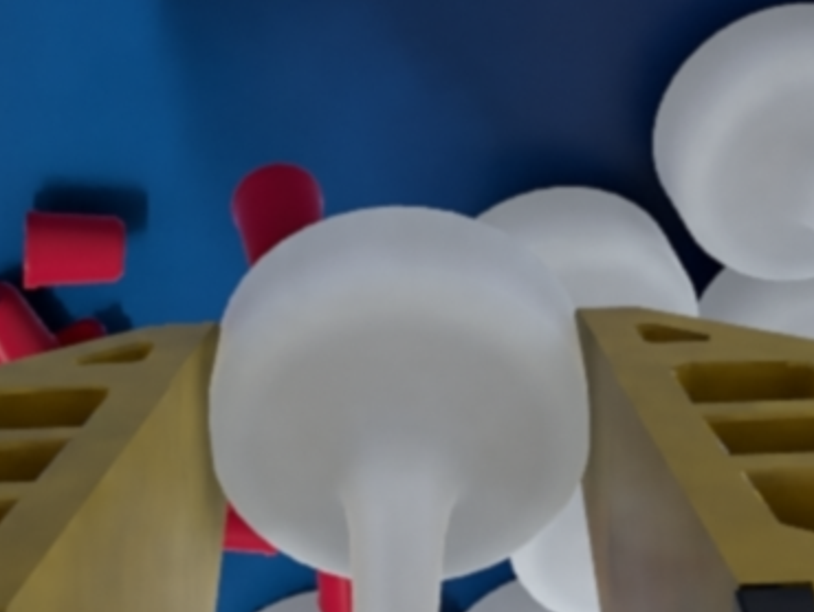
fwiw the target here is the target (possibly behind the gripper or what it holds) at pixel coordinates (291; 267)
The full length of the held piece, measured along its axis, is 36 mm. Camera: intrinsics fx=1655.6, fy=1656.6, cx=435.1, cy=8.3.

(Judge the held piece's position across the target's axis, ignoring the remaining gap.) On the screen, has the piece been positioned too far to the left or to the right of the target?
It has been positioned too far to the right.
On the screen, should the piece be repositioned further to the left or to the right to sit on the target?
It should be repositioned further to the left.
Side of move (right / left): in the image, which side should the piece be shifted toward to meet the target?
Left
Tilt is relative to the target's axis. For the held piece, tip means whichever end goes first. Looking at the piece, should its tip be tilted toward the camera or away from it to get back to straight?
toward
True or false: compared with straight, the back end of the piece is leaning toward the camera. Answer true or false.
true
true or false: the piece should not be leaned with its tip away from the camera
true
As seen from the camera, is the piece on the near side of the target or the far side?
far
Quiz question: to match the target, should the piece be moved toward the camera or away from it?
Toward it
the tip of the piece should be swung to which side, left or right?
left
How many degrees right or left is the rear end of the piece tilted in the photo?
11° left.
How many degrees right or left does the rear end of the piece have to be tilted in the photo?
11° right.
